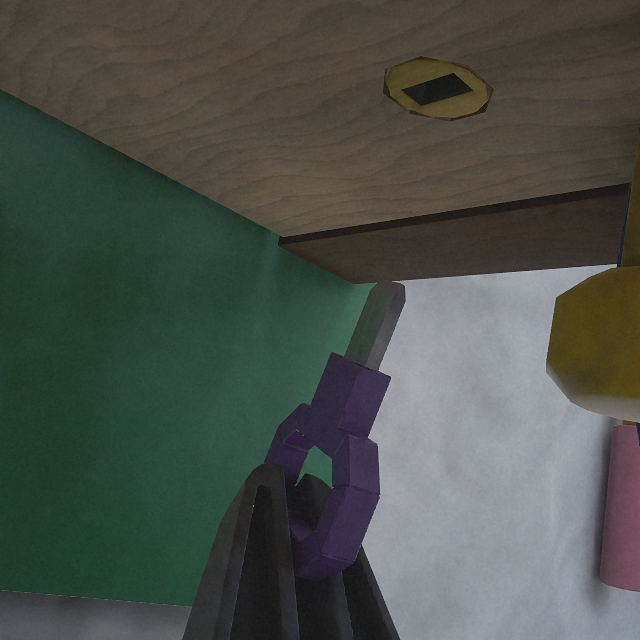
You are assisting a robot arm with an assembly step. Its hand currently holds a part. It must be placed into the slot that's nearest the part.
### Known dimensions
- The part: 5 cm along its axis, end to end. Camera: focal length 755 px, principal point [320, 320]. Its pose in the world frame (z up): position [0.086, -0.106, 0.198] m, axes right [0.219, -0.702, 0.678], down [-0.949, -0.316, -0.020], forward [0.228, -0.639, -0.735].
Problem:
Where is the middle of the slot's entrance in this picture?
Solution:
[436, 90]
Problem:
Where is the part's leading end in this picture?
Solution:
[392, 282]
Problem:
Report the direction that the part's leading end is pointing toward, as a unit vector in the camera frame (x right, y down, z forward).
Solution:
[0.37, -0.93, 0.01]
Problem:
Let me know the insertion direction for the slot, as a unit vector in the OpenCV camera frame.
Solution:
[0.23, -0.95, 0.22]
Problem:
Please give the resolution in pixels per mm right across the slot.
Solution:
5.7
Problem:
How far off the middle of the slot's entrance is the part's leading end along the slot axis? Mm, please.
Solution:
34.9 mm
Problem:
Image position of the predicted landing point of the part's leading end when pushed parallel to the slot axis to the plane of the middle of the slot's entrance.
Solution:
[432, 103]
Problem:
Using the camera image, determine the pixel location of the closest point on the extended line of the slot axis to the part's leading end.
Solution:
[395, 274]
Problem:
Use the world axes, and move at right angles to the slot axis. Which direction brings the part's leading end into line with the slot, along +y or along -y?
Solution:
+y
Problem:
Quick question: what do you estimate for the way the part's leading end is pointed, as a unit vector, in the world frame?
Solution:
[0.96, 0.03, 0.26]
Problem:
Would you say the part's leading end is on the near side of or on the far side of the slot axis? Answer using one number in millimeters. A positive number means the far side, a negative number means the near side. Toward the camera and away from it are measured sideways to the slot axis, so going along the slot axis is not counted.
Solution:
4.8
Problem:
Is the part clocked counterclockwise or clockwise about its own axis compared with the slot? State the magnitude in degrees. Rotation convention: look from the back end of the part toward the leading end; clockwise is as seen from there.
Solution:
counterclockwise, 19 degrees
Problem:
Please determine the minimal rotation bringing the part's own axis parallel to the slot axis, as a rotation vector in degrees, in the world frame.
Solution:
[0, 14, -2]
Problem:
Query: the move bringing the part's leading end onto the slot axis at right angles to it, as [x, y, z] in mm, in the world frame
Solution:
[-0.1, 3.3, 3.4]
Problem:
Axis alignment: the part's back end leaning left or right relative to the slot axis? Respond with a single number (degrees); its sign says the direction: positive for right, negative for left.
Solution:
-9
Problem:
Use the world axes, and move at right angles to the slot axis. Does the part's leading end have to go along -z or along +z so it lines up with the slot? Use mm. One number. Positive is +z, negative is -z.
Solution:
3.4
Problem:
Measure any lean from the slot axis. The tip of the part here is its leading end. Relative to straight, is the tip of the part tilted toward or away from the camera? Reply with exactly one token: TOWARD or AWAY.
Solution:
TOWARD
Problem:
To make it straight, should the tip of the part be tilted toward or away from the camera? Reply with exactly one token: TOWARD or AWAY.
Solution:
AWAY
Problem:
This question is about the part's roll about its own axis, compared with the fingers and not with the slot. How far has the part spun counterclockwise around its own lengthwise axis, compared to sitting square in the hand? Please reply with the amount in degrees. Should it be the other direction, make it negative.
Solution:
-5
